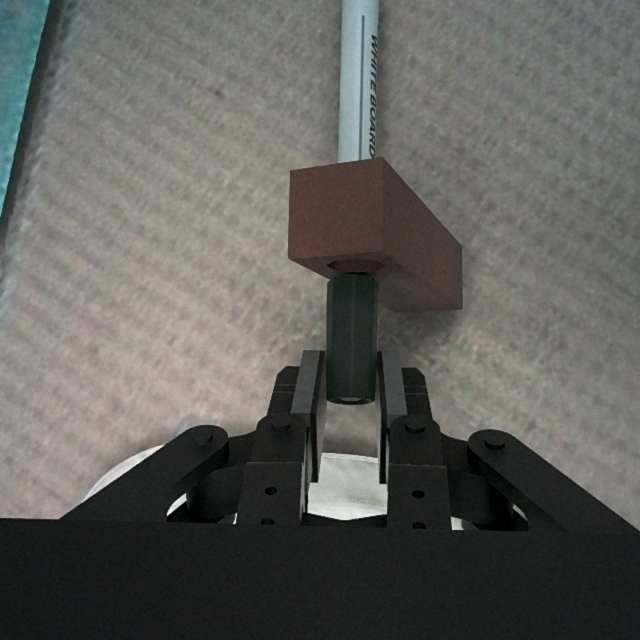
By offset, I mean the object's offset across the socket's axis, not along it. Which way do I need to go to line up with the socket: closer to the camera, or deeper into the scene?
Closer to the camera.
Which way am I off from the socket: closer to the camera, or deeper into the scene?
Deeper into the scene.
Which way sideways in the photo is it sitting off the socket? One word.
left
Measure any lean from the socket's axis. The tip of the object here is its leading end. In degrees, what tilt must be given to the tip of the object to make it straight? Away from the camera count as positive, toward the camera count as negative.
-9°
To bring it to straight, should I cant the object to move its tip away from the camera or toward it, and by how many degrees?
Tip toward the camera, 9°
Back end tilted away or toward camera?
toward
